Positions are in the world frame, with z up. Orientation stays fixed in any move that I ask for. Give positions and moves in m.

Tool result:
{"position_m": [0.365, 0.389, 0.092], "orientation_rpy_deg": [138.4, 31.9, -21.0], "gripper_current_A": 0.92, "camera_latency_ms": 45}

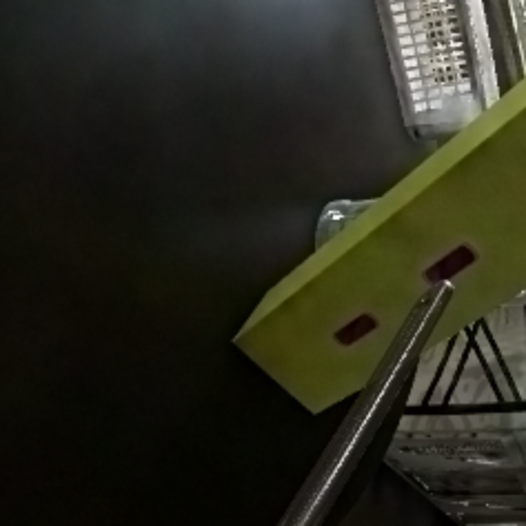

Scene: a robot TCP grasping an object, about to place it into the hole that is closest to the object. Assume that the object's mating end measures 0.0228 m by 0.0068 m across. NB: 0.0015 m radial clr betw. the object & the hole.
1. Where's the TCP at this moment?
[0.365, 0.389, 0.092]
